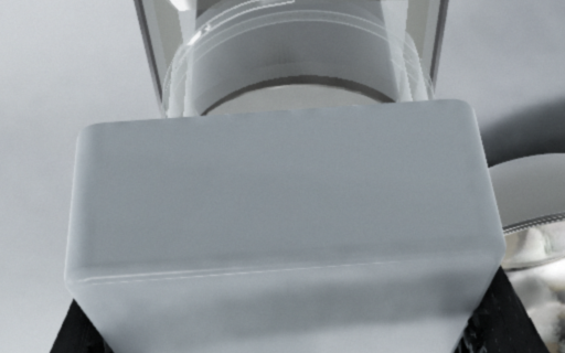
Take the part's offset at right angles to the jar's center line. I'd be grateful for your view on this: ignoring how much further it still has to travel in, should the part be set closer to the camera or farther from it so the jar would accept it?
farther

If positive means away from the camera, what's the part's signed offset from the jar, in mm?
-3 mm

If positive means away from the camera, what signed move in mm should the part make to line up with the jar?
+3 mm

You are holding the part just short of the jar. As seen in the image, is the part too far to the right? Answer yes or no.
No

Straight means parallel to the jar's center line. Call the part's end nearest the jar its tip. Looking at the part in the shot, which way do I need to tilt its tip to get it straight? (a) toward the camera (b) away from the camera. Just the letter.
b
